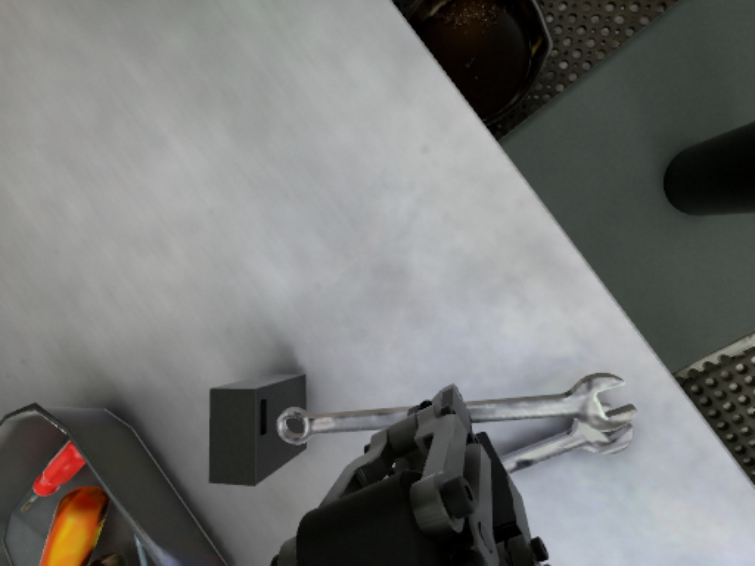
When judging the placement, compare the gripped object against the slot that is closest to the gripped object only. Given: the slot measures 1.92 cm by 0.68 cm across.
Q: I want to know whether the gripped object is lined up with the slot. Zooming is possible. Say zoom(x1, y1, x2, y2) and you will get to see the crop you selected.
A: zoom(190, 330, 390, 530)
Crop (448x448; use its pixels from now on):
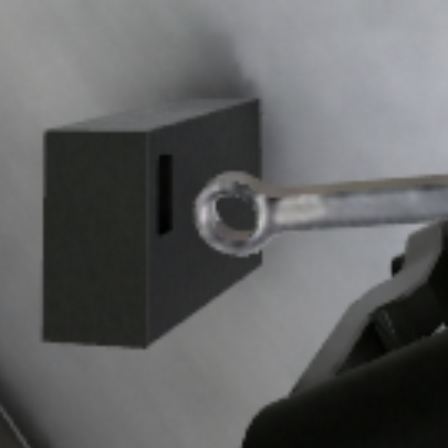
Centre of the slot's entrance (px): (164, 193)
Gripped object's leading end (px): (198, 216)
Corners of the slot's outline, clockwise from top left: (157, 156), (172, 151), (172, 230), (157, 237)
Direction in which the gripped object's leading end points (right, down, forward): [-0.97, 0.14, 0.21]
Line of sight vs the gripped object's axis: 62.9 degrees
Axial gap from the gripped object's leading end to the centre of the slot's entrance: 14.5 mm
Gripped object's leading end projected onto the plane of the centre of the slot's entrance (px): (141, 214)
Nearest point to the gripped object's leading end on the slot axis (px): (219, 195)
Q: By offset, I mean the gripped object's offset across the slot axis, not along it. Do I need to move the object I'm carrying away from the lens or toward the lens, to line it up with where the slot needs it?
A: I need to move it away from the lens.
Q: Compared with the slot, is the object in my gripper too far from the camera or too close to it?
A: It's too close to the camera.
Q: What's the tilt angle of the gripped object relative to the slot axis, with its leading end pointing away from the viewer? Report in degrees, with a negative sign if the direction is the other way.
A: -0.1
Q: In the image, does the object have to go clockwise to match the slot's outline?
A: Yes.
